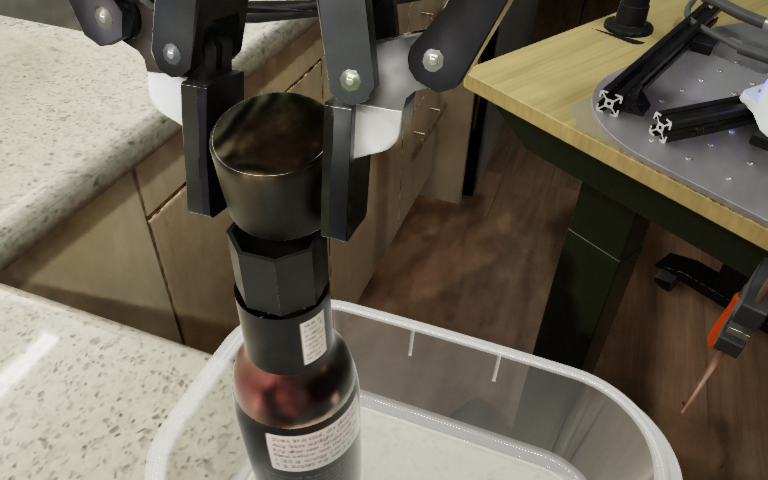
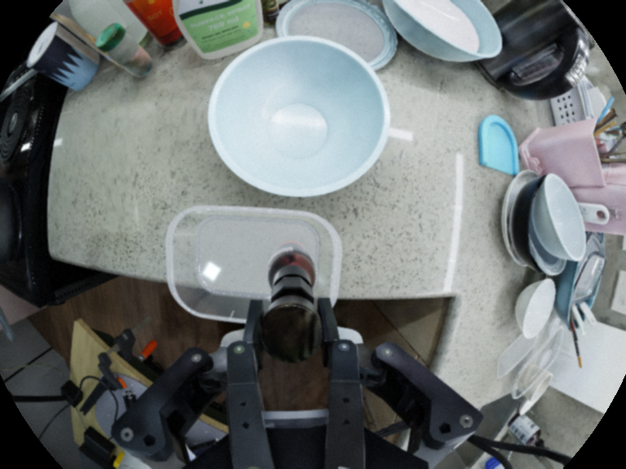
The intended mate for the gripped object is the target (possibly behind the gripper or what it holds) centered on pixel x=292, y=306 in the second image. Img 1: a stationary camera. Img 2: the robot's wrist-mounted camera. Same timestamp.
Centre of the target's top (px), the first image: (276, 229)
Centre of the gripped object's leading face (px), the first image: (286, 196)
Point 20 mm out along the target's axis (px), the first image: (269, 172)
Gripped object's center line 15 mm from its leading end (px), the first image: (278, 159)
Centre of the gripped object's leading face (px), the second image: (292, 321)
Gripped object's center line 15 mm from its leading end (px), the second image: (291, 329)
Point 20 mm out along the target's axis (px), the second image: (292, 320)
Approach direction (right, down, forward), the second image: [-0.09, -0.11, 0.99]
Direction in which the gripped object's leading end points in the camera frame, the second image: [-0.07, 0.09, 0.99]
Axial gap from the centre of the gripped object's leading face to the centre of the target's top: 6.8 mm
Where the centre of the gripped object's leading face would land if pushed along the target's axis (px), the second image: (291, 317)
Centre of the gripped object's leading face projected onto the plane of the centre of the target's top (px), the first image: (288, 214)
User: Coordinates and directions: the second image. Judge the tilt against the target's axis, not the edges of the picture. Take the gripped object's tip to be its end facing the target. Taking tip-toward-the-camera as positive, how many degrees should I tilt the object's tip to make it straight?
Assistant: 11 degrees
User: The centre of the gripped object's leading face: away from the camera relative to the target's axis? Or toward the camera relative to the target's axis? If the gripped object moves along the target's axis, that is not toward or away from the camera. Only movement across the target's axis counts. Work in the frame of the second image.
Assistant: Away
